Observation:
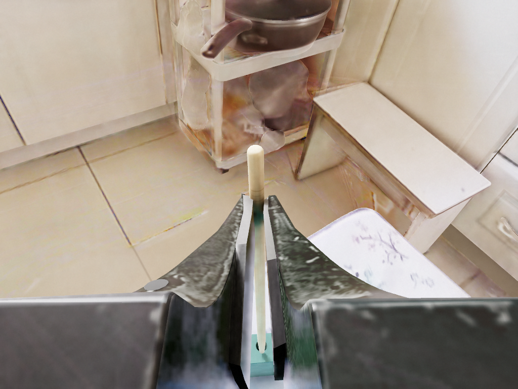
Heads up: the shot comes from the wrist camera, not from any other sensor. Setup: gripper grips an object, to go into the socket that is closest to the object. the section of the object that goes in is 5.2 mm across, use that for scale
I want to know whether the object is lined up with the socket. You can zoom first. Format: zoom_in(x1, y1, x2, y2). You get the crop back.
zoom_in(200, 289, 300, 389)
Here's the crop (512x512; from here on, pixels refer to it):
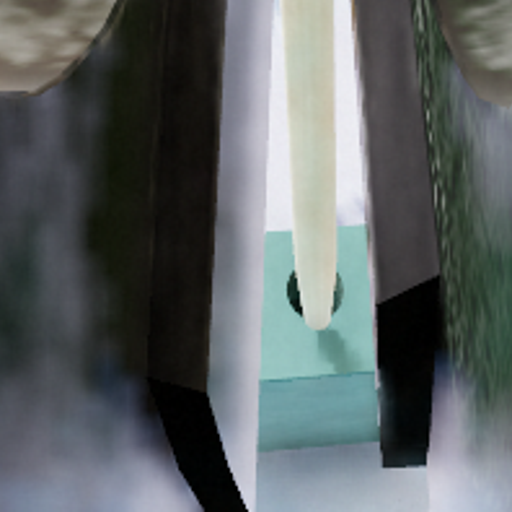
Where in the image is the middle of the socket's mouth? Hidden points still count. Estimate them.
(315, 290)
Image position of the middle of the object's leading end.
(317, 318)
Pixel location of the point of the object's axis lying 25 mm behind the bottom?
(315, 251)
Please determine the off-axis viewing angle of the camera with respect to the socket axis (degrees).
18.1
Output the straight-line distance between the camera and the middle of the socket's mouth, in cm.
28.9 cm
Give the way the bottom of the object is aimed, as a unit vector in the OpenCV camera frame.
[0.02, 0.67, 0.74]
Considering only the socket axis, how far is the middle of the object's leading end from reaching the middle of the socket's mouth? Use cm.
0.21 cm
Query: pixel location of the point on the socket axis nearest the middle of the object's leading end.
(316, 285)
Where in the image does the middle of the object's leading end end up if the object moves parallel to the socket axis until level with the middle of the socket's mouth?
(316, 323)
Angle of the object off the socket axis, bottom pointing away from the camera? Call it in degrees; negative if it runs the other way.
-0.3
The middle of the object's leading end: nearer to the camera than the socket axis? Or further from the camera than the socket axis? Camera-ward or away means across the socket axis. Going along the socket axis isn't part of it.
Nearer
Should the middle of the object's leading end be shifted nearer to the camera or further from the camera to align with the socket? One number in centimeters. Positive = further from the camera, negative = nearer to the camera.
0.43
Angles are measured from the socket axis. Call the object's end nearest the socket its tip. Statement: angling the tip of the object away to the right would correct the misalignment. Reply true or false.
false
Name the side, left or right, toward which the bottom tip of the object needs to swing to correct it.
left
